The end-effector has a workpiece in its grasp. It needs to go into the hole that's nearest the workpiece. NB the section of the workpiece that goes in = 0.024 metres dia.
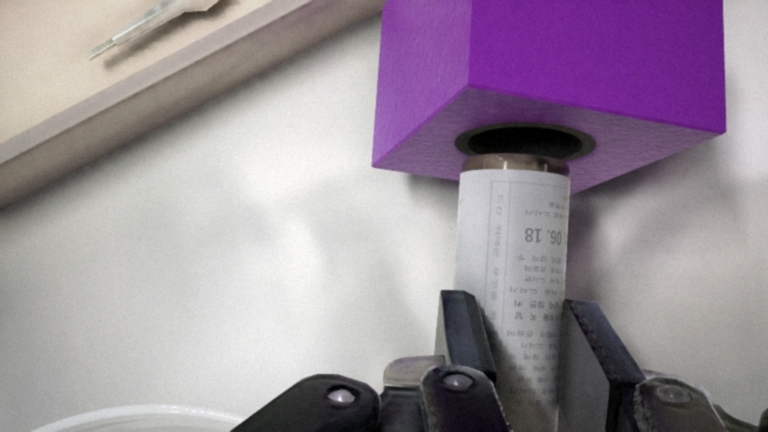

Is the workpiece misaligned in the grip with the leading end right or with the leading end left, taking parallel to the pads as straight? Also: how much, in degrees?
Right, 1°
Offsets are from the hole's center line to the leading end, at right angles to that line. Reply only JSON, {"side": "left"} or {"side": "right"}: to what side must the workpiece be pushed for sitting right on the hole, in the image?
{"side": "right"}
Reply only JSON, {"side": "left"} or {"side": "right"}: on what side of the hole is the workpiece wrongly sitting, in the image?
{"side": "left"}
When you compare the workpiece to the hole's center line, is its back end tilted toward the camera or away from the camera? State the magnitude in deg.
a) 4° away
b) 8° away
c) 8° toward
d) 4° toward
b
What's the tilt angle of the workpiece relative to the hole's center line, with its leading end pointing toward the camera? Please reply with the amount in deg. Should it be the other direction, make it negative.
8
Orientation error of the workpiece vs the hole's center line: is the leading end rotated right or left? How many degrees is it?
Right, 1°
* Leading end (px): (515, 160)
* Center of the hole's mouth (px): (524, 145)
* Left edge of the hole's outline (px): (467, 144)
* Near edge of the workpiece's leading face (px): (515, 151)
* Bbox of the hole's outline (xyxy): [467, 126, 582, 161]
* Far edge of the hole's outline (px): (523, 161)
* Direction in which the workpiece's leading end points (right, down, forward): [0.07, -0.99, 0.08]
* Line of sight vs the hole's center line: 72°
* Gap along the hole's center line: 0.0036 m
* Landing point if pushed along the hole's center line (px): (516, 145)
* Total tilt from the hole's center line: 8°
